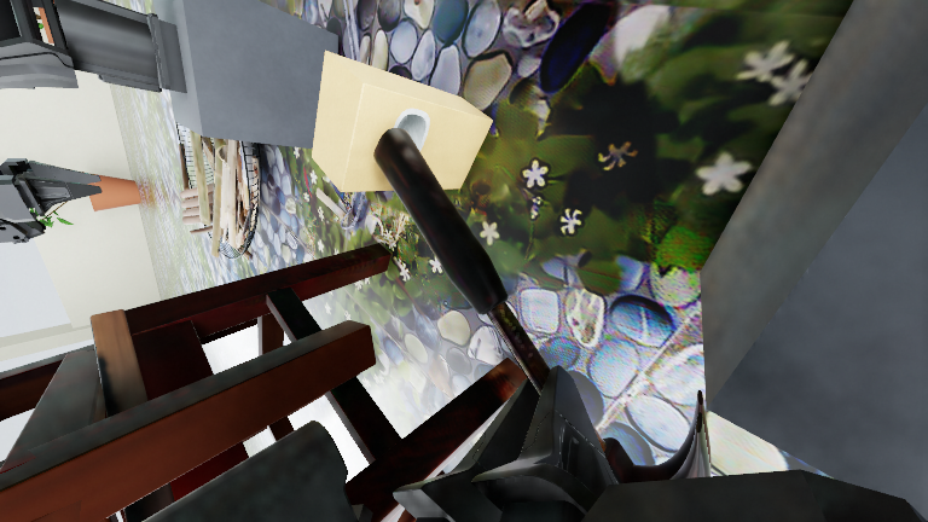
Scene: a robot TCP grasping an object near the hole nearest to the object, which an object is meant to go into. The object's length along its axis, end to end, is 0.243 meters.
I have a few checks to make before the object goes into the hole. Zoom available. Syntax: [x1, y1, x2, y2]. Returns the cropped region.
[300, 80, 550, 330]
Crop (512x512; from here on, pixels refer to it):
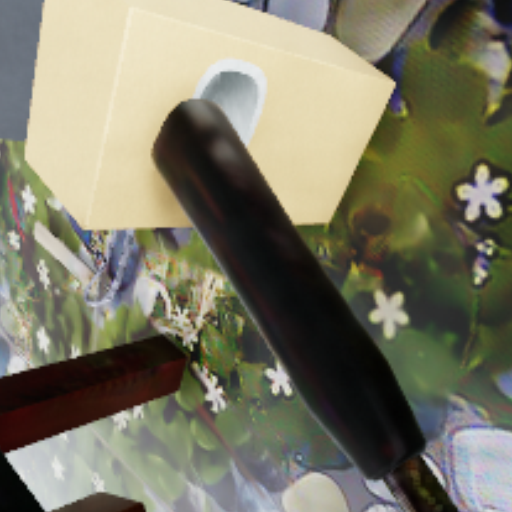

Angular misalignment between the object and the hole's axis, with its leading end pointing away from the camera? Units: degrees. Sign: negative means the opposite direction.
-4

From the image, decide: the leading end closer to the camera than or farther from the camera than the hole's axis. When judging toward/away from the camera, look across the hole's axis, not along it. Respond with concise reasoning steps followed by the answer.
Leading end at x=185, y=133, hole at x=224, y=118
Gap along the axis ≈ 3.3 mm
Pushed straight in, it lands at x=179, y=128
Its miss has a component of 29.1 px closer to the camera
Scale that way ≈ 2.36 px/mm
Offset = 29.1 / 2.36 = 12.3 mm
So: closer

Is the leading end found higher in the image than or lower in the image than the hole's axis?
lower

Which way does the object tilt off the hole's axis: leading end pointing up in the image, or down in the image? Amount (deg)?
12 degrees up

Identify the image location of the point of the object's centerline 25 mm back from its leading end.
x=220, y=188

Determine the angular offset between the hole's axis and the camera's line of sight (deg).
45

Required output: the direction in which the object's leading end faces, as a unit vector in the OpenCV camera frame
[-0.52, -0.81, 0.27]

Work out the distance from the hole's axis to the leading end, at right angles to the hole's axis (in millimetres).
17.5
